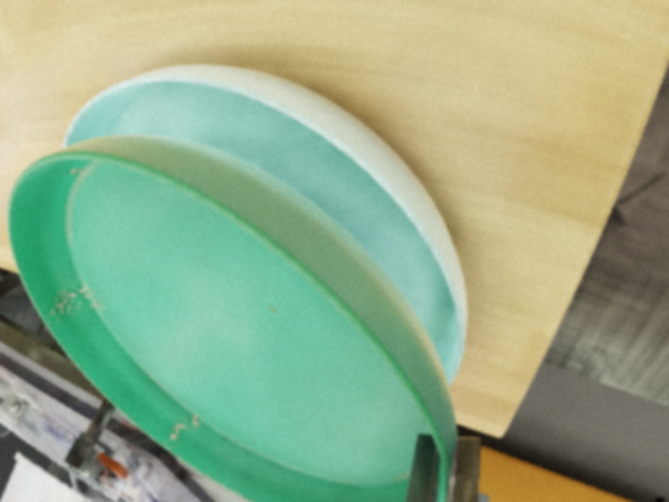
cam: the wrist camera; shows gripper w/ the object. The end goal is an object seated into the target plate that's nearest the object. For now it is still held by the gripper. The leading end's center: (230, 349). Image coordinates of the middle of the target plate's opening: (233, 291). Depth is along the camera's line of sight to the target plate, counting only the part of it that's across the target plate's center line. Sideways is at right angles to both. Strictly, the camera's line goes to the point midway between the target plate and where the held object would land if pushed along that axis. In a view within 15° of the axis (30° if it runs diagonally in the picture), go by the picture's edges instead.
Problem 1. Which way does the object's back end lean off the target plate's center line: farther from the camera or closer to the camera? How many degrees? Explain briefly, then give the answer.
If it were straight, the object would be seen about 67° from end-on
It's seen about 64° from end-on
Its back end leans 67 - 64 = 3° closer to the camera, so its leading end points farther from the camera
=> 3° closer
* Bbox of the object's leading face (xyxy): [66, 134, 454, 483]
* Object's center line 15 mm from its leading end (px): (206, 379)
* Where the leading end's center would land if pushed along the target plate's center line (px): (262, 299)
